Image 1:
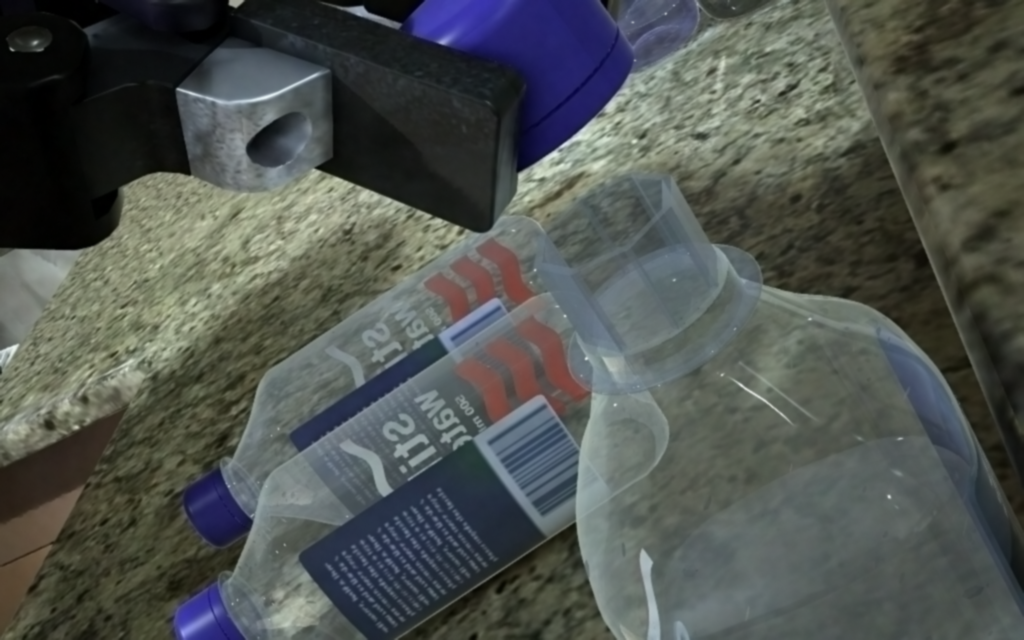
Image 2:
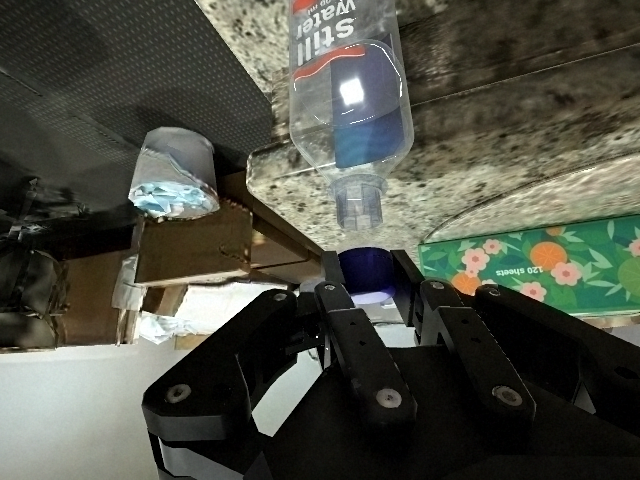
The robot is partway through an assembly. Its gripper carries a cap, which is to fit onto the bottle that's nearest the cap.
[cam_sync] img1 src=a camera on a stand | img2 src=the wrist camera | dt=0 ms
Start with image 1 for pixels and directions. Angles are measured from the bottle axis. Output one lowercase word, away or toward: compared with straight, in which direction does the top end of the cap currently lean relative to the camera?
away
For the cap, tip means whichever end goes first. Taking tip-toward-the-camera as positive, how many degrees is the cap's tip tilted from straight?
3 degrees
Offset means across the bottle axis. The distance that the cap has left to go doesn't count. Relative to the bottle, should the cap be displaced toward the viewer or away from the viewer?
Away from the viewer
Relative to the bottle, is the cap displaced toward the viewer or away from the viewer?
Toward the viewer
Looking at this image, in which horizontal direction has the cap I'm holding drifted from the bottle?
To the right.
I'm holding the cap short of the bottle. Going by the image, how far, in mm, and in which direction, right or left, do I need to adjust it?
2 mm, left
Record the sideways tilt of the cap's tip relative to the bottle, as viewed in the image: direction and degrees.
Right, 5°
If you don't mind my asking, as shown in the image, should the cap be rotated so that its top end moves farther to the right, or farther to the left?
Its top end should move 5° farther to the right.
